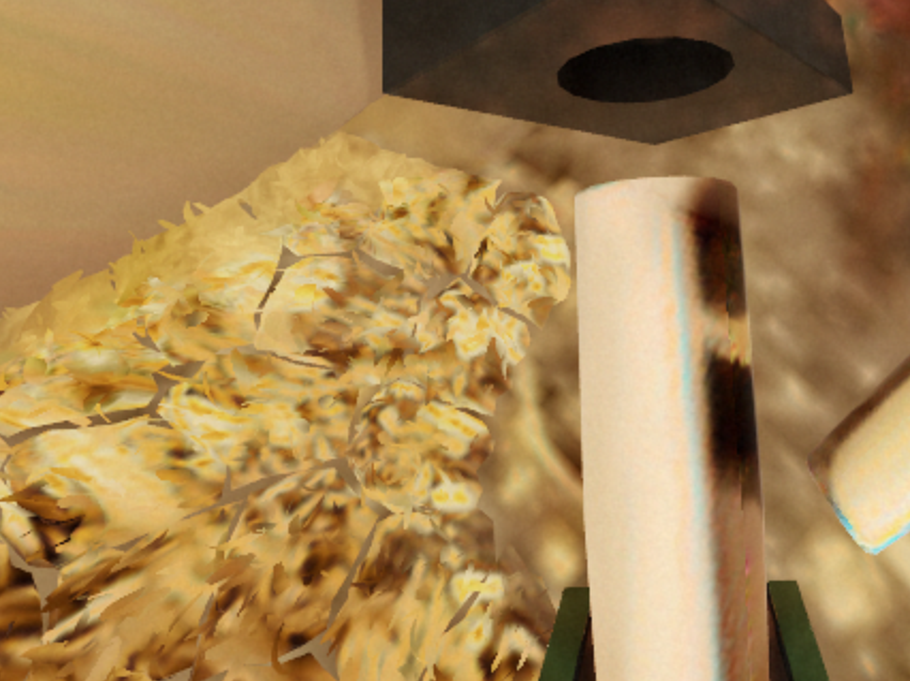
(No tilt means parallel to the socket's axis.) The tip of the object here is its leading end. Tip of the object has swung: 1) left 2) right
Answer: 2
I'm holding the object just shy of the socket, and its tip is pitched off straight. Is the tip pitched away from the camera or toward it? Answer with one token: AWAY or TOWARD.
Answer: AWAY
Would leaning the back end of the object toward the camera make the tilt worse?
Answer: Yes
